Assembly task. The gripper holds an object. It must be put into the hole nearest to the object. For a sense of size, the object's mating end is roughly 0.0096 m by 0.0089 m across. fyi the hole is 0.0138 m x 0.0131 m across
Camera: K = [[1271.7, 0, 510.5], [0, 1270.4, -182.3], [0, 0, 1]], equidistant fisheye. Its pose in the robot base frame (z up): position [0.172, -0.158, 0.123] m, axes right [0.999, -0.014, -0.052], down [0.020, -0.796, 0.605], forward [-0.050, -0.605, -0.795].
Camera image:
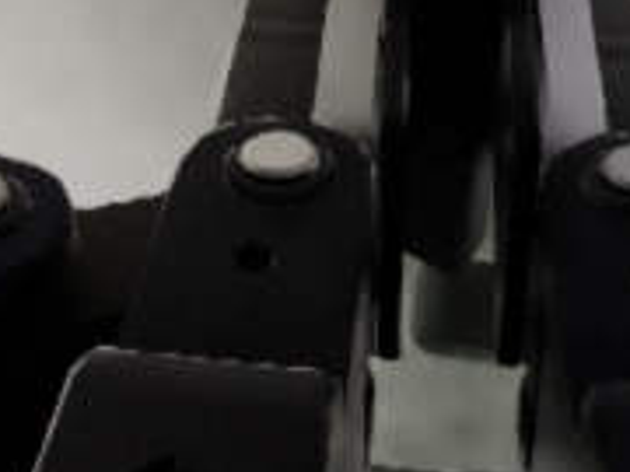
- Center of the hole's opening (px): (474, 309)
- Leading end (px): (440, 236)
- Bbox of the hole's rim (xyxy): [410, 257, 537, 363]
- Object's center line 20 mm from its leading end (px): (446, 135)
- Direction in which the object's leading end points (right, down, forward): [-0.07, 0.75, 0.66]
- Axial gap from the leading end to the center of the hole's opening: 6 mm
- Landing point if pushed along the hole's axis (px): (438, 266)
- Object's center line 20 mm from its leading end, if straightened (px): (451, 124)

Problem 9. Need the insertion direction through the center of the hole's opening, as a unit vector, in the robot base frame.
[-0.11, -0.99, 0.00]

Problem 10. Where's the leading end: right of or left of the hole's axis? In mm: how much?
5 mm left

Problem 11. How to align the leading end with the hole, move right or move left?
Right

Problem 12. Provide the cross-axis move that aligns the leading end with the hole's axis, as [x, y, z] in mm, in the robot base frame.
[4.5, -0.5, 5.2]

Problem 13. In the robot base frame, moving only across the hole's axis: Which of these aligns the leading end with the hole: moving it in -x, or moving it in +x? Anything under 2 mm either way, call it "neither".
+x

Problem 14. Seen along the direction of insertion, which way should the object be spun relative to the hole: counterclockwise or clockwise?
It should be spun counterclockwise.

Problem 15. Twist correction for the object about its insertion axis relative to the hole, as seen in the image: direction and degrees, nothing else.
counterclockwise 21°

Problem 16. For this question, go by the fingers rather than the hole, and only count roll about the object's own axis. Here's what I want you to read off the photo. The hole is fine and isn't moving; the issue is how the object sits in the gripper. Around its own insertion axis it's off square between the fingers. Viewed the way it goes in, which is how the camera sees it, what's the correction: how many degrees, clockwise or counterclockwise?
27 degrees counterclockwise

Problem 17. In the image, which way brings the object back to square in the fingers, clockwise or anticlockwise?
anticlockwise

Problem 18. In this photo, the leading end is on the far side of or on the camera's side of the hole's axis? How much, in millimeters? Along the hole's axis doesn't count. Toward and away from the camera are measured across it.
5 mm to the far side

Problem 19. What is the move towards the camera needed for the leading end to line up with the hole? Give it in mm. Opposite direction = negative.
5

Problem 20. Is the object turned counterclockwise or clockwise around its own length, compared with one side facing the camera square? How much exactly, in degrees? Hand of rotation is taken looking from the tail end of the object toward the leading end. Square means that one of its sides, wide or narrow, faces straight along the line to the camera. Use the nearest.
25 deg clockwise

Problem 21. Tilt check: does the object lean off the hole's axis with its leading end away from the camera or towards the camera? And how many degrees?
4 deg away

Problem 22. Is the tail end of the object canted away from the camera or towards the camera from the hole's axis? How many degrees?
4 deg towards
